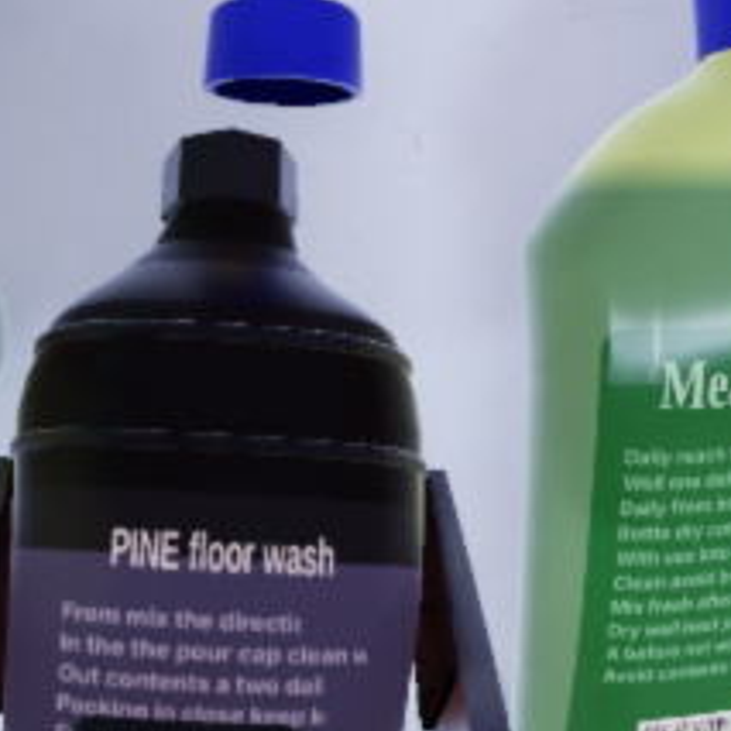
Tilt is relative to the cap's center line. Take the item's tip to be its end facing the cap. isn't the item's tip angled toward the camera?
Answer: no
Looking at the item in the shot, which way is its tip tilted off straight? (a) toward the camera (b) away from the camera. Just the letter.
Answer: b
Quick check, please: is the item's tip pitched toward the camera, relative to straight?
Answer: No
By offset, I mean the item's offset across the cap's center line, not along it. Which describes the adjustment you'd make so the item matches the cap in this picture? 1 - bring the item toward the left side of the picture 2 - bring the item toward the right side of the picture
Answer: 2
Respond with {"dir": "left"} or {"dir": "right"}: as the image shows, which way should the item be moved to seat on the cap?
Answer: {"dir": "right"}
